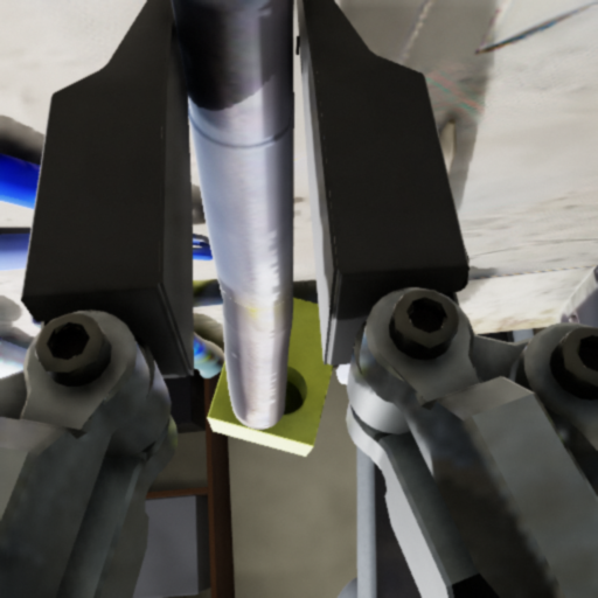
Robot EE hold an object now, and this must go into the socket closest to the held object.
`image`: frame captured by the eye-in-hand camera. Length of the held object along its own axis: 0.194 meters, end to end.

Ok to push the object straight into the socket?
Not yet. Swing the object's back end 9° toward the bottom of the picture, pivoting on its leading end. Move the object 8.2 mm right and 9.4 mm toward the top of the picture. Then guide it straight in.
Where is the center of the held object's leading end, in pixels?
(259, 405)
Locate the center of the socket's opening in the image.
(280, 388)
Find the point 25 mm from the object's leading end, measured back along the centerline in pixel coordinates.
(257, 378)
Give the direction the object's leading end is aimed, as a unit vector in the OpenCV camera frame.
[-0.04, 0.48, 0.88]
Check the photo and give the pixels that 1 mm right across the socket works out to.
2.6
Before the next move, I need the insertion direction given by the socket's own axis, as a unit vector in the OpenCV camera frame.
[-0.07, 0.33, 0.94]
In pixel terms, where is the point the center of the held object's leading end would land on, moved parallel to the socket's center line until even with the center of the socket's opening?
(258, 413)
